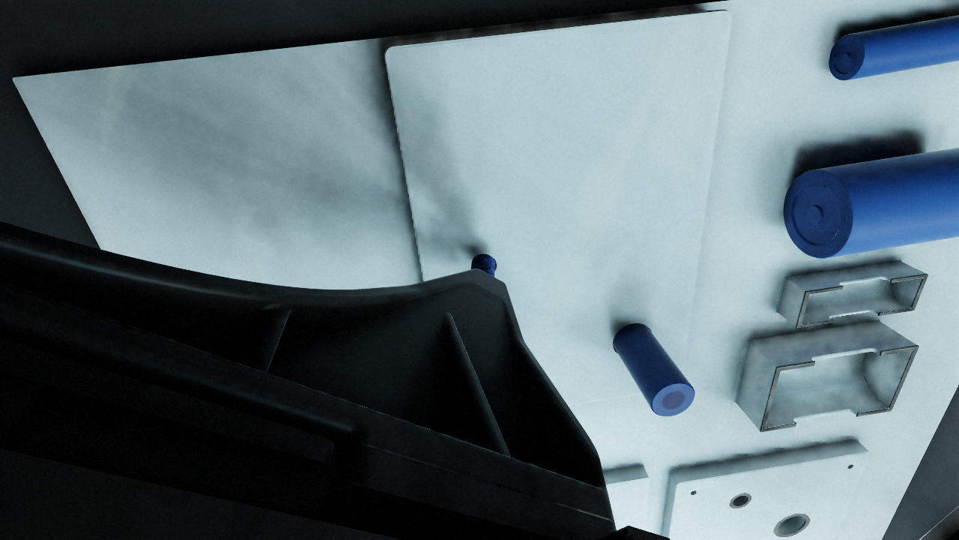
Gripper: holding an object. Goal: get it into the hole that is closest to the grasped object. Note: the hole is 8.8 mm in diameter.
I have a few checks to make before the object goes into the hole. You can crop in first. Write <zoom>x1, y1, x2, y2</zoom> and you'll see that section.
<zoom>440, 210, 540, 310</zoom>
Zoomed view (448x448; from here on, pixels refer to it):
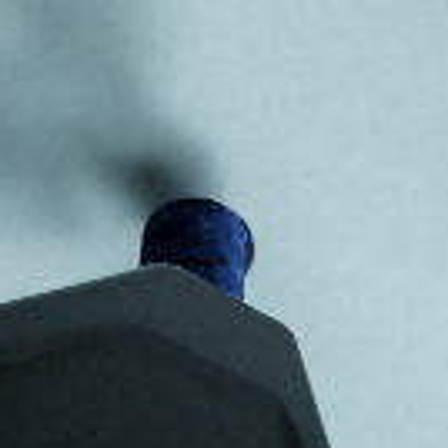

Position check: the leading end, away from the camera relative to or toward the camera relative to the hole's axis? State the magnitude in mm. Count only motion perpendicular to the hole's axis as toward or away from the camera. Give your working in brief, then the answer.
Leading end at (193, 238), hole at (198, 252)
Gap along the axis ≈ 4.2 mm
Pushed straight in, it lands at (187, 214)
Its miss has a component of 39.0 px toward the camera
Scale that way ≈ 10.99 px/mm
Offset = 39.0 / 10.99 = 3.5 mm
=> 3.5 mm toward

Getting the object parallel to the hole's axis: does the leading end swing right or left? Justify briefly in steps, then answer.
Leading end at (193, 238)
10 mm back along its center line: (188, 316)
If it were straight, that would be at (209, 297)
The difference has a component of 25.8 px left
At about 13.28 px/mm, that's 25.8 / 13.28 = 1.9 mm
Its tail end leans asin(1.9 / 10) = 11° that way, so its leading end points right
=> Left

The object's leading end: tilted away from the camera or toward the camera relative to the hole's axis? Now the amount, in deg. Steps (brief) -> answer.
Leading end at (193, 238)
10 mm back along its center line: (188, 316)
If it were straight, that would be at (209, 297)
The difference has a component of 14.7 px away from the camera
At about 11.69 px/mm, that's 14.7 / 11.69 = 1.3 mm
Its tail end leans asin(1.3 / 10) = 7° that way, so its leading end points toward the camera
=> 7° toward
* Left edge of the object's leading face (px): (142, 245)
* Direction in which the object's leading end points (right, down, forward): [0.05, -0.60, 0.80]
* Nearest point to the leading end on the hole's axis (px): (205, 276)
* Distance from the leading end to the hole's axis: 3.5 mm
